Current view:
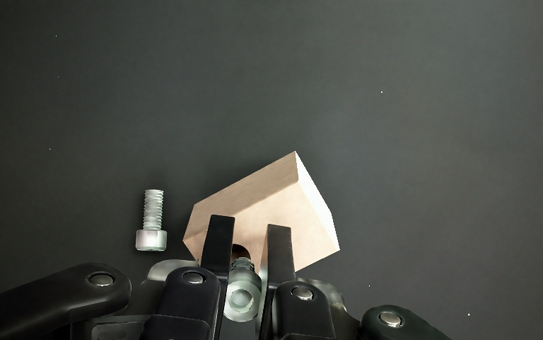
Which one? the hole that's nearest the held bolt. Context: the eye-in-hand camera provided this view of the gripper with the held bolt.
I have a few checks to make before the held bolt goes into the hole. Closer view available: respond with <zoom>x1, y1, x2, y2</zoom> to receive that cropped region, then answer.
<zoom>120, 160, 300, 340</zoom>
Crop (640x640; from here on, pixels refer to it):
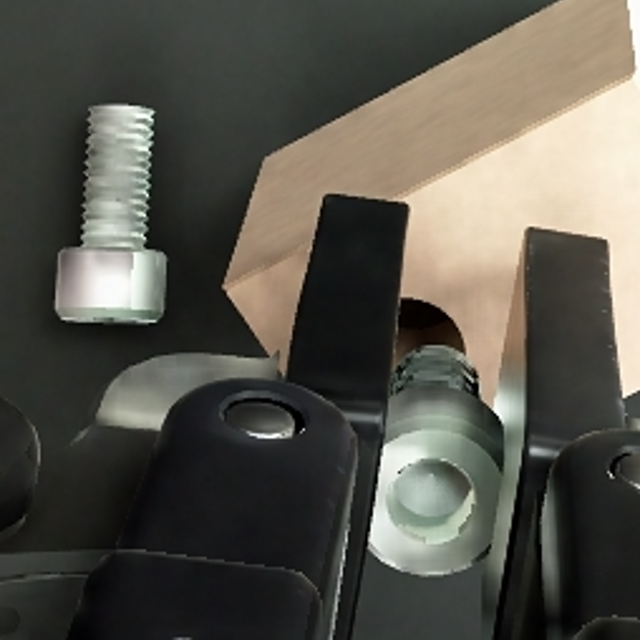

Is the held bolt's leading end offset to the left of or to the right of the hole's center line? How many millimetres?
right, 3.0 mm

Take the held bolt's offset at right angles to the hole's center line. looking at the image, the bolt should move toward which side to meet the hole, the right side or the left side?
the left side

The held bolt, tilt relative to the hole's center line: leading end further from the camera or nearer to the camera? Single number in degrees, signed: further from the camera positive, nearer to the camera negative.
+10.5

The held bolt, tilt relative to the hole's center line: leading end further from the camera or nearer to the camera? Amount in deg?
further, 10.5 deg

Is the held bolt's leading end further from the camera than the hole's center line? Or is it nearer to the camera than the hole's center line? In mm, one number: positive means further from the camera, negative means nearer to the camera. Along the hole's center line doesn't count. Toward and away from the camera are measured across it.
-2.1

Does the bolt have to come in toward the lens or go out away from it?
out
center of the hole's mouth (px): (404, 352)
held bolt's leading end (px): (434, 388)
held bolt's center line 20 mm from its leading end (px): (432, 476)
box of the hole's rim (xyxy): [343, 297, 465, 406]
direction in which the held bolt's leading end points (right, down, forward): [-0.04, -0.16, 0.99]
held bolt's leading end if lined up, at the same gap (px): (397, 406)
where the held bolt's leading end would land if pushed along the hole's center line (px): (440, 335)
